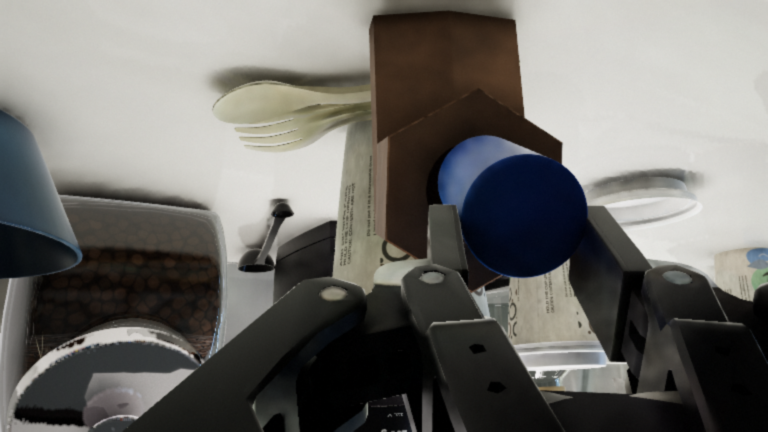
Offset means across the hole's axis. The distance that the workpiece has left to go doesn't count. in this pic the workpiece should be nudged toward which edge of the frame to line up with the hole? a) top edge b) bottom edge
b

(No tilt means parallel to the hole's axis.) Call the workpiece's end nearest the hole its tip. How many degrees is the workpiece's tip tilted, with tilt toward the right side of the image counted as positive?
5.2°

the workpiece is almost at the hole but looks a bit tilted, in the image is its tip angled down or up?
its tip is angled up.

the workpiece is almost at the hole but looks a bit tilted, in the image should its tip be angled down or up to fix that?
its tip should be angled down.

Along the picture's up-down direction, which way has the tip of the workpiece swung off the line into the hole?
Upward

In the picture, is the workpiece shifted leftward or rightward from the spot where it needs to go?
It's shifted rightward.

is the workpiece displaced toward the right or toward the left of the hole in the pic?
toward the right

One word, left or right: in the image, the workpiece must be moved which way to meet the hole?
left
